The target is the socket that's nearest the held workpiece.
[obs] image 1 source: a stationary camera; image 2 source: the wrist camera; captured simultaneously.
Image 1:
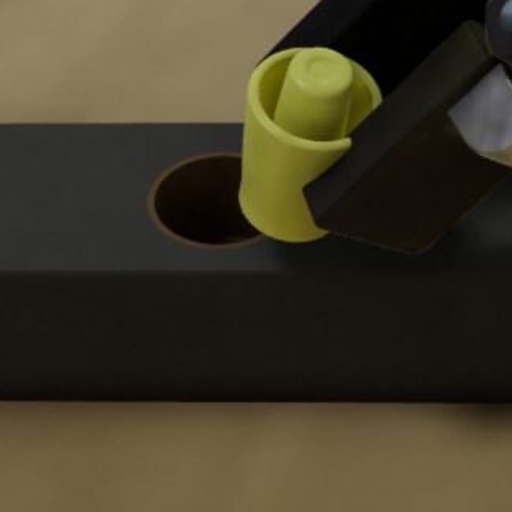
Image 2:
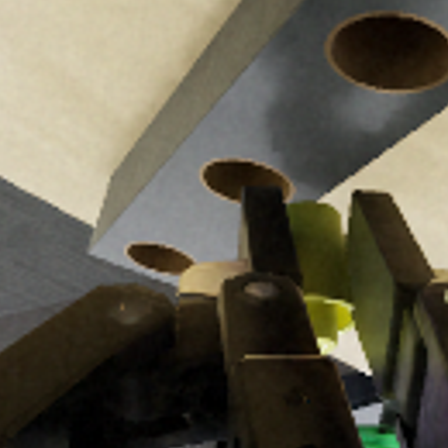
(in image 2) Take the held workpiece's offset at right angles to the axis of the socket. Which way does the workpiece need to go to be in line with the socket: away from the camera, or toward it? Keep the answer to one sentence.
It needs to go away from the camera.
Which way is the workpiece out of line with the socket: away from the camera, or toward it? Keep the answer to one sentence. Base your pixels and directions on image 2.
It is out of line toward the camera.
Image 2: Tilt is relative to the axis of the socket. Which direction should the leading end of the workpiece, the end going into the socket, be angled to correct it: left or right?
right
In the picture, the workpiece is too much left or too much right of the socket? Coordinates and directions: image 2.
Too much right
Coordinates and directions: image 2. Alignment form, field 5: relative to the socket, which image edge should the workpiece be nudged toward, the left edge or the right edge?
Left edge
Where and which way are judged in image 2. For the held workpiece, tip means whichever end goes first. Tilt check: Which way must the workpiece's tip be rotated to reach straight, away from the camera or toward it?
The tip must be rotated 7° toward the camera.
